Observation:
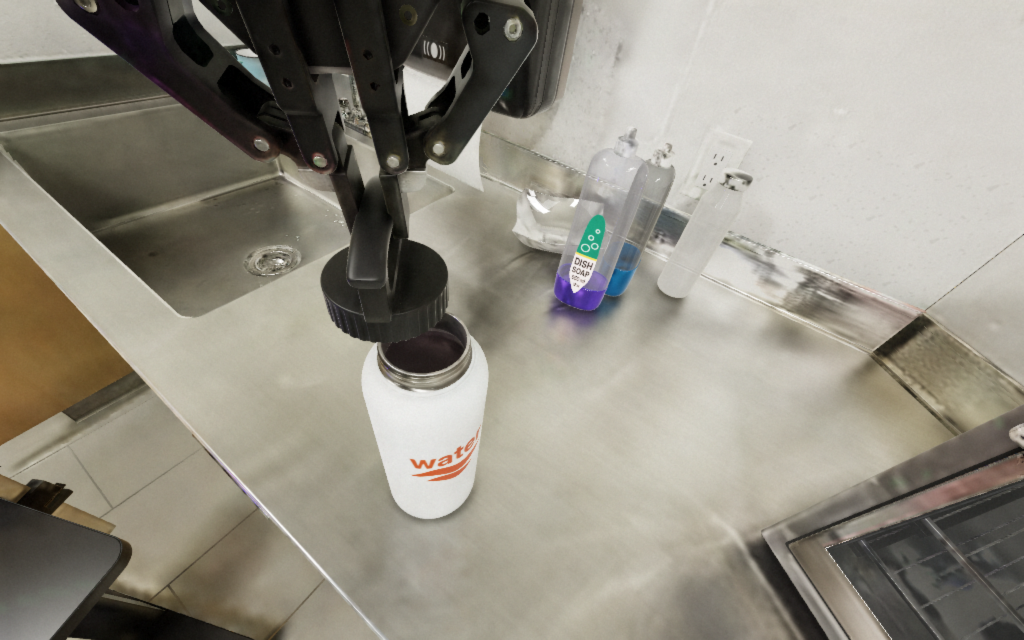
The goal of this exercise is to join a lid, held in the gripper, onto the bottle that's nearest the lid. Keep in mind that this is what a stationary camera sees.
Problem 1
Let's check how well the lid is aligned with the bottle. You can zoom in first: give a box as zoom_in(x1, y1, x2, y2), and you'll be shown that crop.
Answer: zoom_in(270, 100, 590, 420)
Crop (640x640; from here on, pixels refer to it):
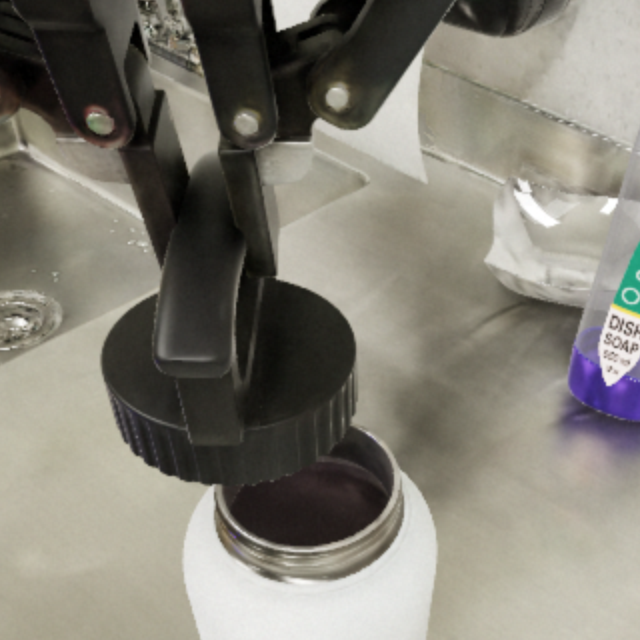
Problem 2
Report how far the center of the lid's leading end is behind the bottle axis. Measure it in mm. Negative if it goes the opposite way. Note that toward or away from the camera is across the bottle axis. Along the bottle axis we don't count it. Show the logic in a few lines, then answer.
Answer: Leading end at (241, 399), bottle at (310, 476)
Gap along the axis ≈ 31.3 mm
Pushed straight on, it lands at (251, 468)
Its miss has a component of 14.7 px away from the viewer
Scale that way ≈ 2.28 px/mm
Offset = 14.7 / 2.28 = 6.4 mm
So: 6.4
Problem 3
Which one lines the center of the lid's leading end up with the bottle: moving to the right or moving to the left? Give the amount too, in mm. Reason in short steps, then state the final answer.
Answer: Leading end at (241, 399), bottle at (310, 476)
Gap along the axis ≈ 31.3 mm
Pushed straight on, it lands at (251, 468)
Its miss has a component of 57.8 px to the left
Scale that way ≈ 3.15 px/mm
Offset = 57.8 / 3.15 = 18.3 mm
So: 18.3 mm right
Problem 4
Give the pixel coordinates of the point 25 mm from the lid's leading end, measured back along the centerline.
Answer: (231, 333)
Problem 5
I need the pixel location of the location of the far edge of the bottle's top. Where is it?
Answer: (301, 413)
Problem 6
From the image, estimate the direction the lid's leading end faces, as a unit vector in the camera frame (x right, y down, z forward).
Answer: [-0.12, 0.68, 0.72]
